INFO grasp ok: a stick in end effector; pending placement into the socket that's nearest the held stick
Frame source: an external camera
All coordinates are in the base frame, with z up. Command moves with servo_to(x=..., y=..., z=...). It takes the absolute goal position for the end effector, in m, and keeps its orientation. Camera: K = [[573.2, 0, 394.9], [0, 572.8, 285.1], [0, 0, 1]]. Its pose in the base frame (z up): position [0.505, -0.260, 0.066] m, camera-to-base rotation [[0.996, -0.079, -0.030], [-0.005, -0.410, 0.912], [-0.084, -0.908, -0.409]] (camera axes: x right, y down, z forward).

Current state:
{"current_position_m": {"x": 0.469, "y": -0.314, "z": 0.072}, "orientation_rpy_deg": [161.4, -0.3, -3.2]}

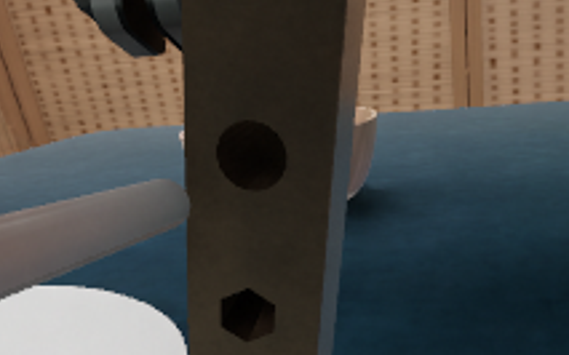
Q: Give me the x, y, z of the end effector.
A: {"x": 0.469, "y": -0.314, "z": 0.072}
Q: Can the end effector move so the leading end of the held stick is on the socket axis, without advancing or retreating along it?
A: servo_to(x=0.476, y=-0.314, z=0.074)
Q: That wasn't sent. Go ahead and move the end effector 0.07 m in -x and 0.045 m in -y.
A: servo_to(x=0.399, y=-0.359, z=0.072)
